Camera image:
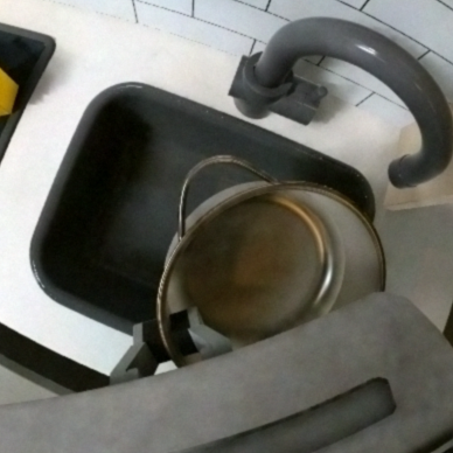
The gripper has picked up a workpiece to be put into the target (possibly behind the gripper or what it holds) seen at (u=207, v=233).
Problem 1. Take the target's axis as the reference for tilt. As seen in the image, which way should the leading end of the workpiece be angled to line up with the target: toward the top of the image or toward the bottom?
bottom

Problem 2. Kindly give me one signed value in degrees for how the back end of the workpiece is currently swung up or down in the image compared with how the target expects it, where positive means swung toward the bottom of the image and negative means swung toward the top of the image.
+14°

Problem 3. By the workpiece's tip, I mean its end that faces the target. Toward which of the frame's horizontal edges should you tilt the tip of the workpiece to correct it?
Toward the bottom edge

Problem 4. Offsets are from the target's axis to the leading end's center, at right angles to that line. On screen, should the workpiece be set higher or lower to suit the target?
higher

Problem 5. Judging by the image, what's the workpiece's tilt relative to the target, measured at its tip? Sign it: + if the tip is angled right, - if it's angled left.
-5°

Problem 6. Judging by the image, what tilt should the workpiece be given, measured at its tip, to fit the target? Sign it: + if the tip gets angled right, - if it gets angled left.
5°

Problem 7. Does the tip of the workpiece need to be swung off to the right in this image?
Yes.

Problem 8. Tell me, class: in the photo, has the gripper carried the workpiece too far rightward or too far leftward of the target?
It has carried it too far rightward.
